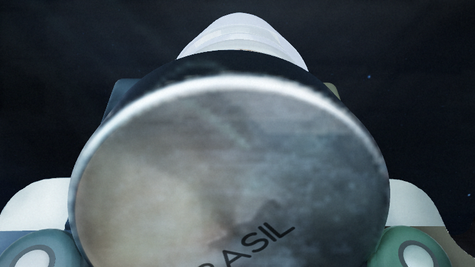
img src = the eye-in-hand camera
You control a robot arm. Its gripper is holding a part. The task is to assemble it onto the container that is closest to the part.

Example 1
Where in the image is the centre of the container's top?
[239, 118]
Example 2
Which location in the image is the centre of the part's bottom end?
[230, 174]
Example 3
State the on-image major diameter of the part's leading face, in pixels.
254
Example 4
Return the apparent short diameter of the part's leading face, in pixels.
212
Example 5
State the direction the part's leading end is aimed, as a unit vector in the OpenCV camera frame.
[-0.05, -0.46, 0.89]
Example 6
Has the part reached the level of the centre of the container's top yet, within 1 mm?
No
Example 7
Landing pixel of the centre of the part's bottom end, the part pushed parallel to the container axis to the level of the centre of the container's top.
[232, 120]
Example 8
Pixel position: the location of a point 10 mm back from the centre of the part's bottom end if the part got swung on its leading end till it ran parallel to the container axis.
[228, 211]
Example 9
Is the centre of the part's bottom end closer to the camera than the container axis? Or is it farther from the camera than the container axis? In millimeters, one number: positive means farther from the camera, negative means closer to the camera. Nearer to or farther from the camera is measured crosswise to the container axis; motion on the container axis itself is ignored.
1
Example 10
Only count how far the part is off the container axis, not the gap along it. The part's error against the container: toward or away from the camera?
Away
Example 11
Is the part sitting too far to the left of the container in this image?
Yes
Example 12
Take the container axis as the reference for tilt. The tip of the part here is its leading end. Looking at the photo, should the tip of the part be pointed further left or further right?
It should be pointed further right.
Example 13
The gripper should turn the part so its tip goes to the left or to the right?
So the tip goes to the right.
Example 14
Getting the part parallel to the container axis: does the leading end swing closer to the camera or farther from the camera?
Farther
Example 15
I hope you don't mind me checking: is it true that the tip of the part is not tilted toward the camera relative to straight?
No
